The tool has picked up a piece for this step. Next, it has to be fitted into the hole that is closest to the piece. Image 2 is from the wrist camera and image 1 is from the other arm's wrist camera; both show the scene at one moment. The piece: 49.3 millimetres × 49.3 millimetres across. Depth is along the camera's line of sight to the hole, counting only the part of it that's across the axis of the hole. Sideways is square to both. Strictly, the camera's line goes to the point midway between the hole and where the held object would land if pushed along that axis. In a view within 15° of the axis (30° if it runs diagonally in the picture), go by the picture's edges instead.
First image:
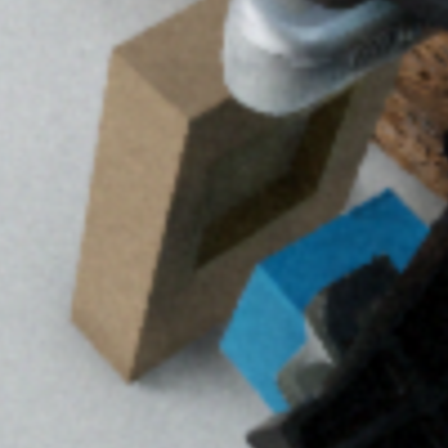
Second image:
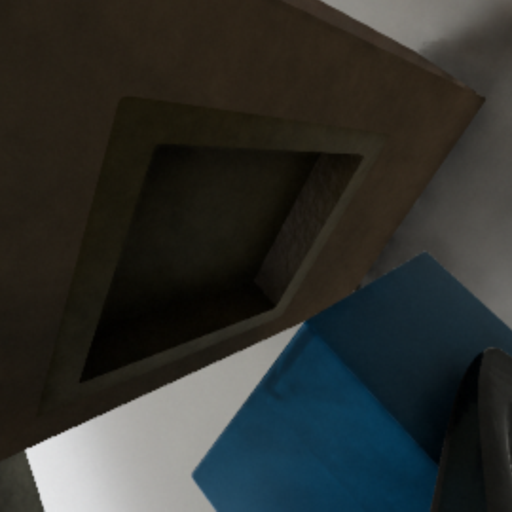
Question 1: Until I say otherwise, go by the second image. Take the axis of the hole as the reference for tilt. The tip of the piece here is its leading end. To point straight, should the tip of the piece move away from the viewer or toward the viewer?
away
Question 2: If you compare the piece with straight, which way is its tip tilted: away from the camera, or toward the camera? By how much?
Toward the camera, 5 degrees
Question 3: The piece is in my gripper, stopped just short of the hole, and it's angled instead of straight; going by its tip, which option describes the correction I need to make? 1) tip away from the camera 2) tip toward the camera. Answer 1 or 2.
1
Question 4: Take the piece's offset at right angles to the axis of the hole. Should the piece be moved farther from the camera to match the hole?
No
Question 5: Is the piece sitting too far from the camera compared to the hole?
Yes
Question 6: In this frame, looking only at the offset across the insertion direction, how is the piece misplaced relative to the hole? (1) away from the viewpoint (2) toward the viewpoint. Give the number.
1
